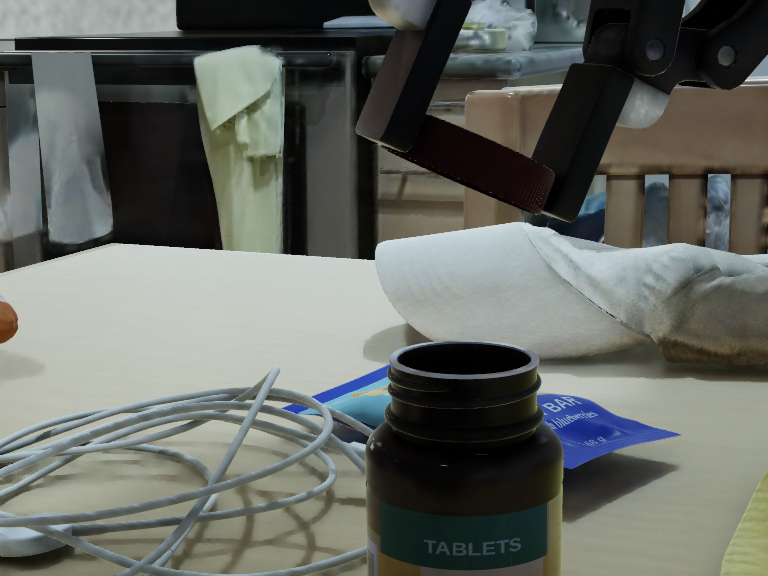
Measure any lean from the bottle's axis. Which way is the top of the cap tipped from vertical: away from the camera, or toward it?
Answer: away
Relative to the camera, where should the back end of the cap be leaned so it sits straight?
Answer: Toward the camera
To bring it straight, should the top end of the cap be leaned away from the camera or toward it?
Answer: Lean it 9 degrees toward the camera.
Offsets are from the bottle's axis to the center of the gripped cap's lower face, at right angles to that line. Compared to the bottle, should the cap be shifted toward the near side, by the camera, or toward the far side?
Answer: Toward the near side, 12 mm.
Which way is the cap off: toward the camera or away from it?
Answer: Away from the camera, 12 mm.
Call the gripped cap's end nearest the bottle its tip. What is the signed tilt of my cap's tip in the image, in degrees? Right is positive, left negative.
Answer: -23°
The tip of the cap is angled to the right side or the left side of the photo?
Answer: It is angled to the left side.
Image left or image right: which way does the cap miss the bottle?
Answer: Image left
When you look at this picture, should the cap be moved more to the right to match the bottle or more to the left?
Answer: right
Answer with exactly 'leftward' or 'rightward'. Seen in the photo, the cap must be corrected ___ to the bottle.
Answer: rightward
